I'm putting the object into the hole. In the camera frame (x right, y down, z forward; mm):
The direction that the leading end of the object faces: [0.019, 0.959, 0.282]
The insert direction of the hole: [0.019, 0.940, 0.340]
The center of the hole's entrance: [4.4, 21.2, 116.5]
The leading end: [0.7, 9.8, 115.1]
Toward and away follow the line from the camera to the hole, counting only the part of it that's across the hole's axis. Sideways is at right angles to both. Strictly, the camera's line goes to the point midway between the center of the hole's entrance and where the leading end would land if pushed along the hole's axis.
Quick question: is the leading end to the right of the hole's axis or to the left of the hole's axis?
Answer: left
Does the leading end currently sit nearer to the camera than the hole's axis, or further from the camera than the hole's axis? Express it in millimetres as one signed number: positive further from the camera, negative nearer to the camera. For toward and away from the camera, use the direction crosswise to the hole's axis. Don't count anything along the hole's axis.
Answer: 2.5
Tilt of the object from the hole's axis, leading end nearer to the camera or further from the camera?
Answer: nearer
